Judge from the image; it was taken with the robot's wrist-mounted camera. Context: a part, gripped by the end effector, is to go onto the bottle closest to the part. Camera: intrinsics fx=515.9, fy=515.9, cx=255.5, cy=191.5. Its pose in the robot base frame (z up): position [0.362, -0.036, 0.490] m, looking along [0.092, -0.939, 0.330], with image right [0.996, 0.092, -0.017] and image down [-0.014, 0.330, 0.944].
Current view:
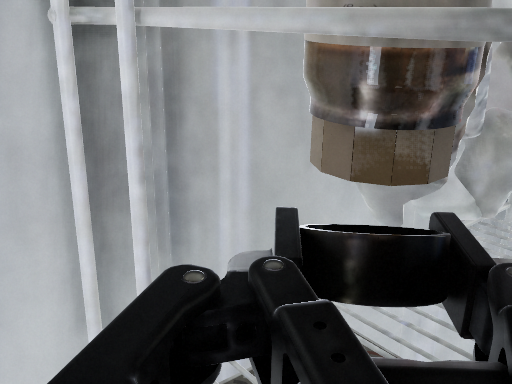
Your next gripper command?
Tilt the part's rear end 4° to the left and 19° away from the viewer, pivoting on its leading end. Then push it straight on.
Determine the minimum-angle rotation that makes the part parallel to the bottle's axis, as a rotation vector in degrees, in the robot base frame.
[19, 3, 0]
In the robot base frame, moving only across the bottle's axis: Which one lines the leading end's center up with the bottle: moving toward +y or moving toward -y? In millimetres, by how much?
0.1 mm -y
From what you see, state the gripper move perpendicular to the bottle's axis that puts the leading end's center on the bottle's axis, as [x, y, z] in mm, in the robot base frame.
[0.0, -0.1, 0.0]
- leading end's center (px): (372, 229)
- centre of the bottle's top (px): (378, 164)
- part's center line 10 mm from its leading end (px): (370, 262)
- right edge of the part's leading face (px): (451, 233)
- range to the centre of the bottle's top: 15.2 cm
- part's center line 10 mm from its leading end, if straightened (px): (369, 259)
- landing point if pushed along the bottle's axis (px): (378, 164)
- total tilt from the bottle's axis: 19°
